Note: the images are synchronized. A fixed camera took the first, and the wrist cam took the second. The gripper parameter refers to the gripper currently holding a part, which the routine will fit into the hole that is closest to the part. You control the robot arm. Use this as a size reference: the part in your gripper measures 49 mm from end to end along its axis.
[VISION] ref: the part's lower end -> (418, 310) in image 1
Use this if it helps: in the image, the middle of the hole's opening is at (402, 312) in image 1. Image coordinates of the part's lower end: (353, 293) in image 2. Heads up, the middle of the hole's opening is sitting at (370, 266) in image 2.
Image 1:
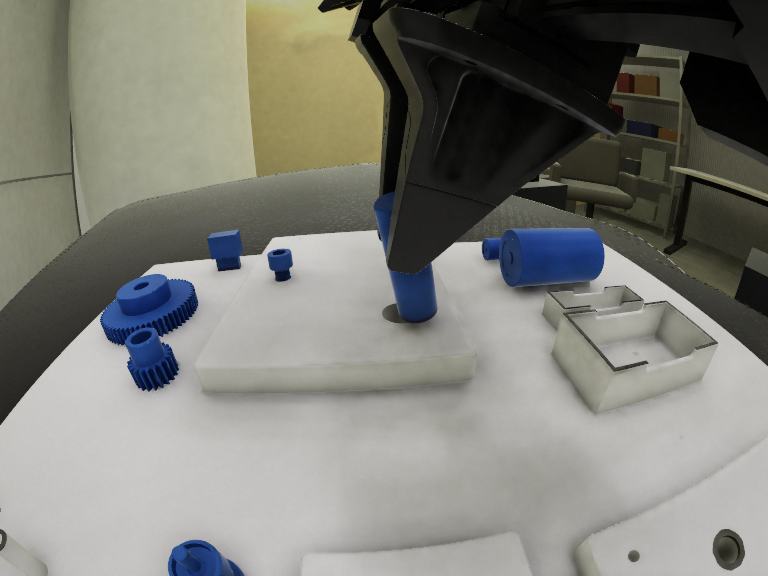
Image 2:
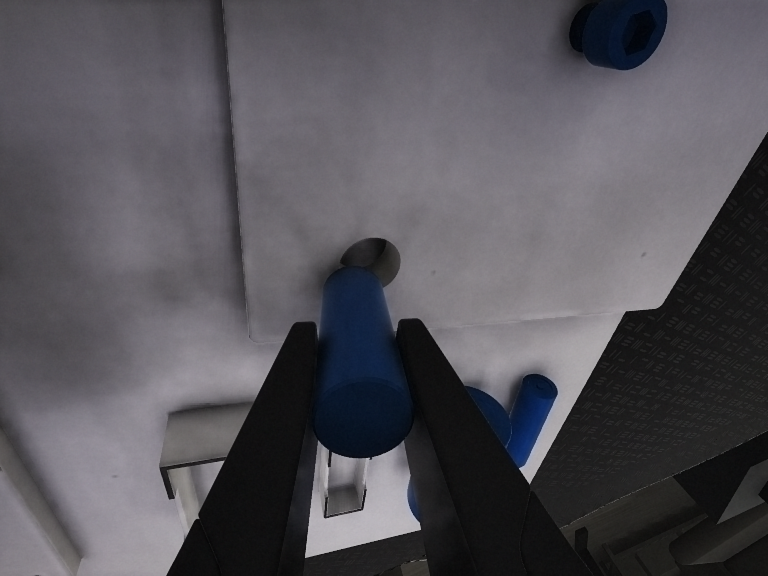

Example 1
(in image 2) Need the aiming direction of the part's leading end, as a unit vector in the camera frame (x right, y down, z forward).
[-0.10, -0.39, 0.91]
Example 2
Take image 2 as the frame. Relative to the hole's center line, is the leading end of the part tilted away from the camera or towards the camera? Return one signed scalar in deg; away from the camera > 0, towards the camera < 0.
+14
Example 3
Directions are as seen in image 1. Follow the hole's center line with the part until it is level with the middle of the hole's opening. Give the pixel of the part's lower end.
(418, 317)
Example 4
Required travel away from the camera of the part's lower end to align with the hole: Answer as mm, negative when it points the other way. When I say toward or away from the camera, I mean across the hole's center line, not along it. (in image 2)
-3.4
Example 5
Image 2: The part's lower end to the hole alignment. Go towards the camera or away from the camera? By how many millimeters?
3.4 mm towards
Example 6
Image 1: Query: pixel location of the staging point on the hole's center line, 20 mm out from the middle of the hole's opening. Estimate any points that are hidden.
(401, 268)
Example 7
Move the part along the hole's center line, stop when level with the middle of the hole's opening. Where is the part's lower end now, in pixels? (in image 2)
(350, 286)
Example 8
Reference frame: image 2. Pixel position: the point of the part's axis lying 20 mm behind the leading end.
(356, 330)
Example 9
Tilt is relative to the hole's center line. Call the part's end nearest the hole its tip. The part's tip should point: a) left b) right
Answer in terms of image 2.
a
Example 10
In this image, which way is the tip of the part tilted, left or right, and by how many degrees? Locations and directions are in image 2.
Right, 6 degrees
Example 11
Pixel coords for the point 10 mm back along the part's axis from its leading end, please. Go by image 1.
(414, 291)
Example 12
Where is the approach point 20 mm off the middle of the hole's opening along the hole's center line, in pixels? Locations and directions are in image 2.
(391, 310)
